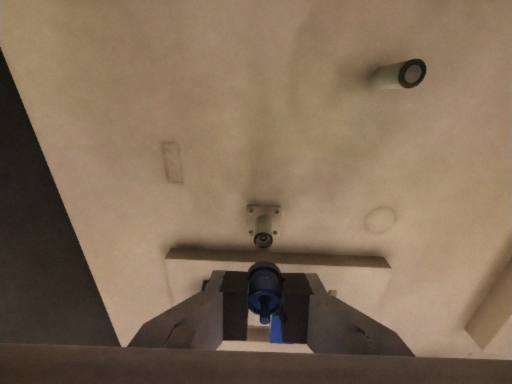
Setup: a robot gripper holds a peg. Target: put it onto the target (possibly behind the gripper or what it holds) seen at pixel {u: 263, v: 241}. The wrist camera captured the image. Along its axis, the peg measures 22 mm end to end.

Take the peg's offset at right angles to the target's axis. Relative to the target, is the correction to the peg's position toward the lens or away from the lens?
Toward the lens

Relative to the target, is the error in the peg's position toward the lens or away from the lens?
Away from the lens

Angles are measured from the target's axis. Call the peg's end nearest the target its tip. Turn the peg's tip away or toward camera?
toward

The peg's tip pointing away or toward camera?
away
